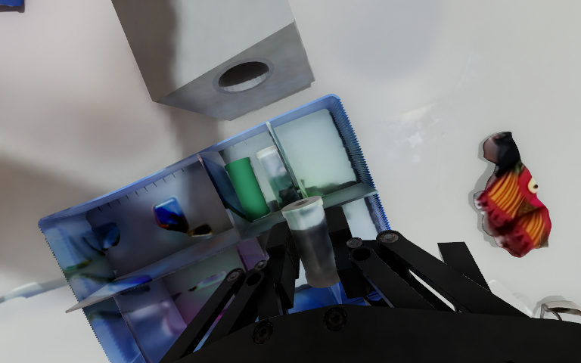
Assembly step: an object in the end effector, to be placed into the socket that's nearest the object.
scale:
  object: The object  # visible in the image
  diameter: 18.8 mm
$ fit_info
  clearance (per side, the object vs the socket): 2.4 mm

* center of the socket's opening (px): (244, 78)
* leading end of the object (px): (300, 203)
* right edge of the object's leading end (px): (320, 196)
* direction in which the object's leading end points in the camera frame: [-0.34, -0.94, -0.07]
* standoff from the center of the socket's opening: 61.5 mm
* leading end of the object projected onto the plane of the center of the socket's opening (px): (252, 70)
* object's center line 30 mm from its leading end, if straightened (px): (323, 263)
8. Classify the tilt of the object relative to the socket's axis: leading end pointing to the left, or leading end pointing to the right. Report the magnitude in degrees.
right, 0.6°
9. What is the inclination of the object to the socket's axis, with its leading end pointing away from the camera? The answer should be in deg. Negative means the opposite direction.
-0.1
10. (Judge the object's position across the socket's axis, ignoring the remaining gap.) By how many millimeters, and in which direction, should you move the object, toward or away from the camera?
3.7 mm away from the camera
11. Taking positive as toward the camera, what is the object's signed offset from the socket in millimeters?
+3.7 mm
